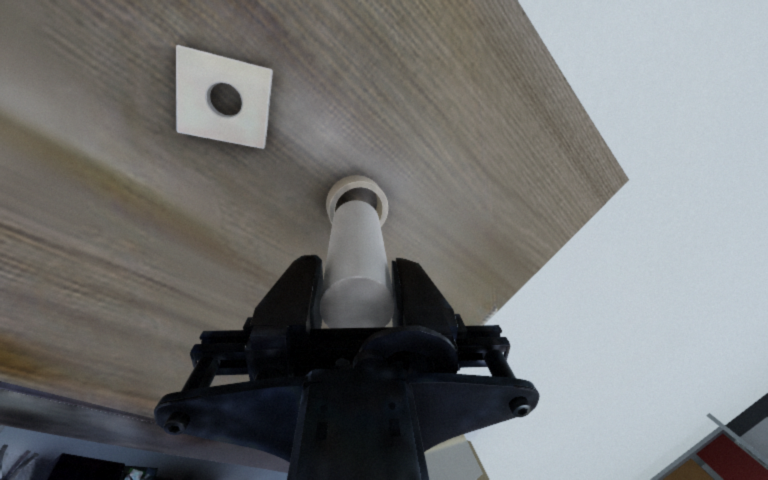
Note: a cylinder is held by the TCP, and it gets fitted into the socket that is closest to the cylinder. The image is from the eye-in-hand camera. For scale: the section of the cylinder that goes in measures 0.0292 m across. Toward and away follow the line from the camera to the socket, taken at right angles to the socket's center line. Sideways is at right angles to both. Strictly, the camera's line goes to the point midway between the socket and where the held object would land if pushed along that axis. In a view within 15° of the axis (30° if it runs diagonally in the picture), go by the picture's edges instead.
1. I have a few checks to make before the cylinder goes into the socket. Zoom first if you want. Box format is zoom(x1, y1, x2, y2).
zoom(300, 200, 480, 380)
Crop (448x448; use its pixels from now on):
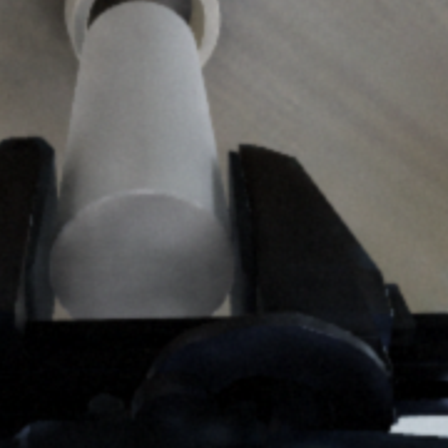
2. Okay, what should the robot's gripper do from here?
Swing the cylinder's rear end 9° to the right and 5° further from the camera, pivoting on its leading end. Shift the cylinder 5.1 mm to the right. Then push it straight in.
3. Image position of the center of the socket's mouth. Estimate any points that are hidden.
(147, 27)
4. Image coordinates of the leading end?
(139, 55)
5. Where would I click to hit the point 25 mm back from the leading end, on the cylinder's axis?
(140, 96)
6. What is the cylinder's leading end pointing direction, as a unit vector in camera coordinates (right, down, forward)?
[-0.08, -0.42, 0.90]
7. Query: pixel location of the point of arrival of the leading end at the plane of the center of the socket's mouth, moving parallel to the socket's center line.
(130, 36)
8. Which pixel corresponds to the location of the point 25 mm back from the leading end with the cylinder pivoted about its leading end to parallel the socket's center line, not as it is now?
(159, 97)
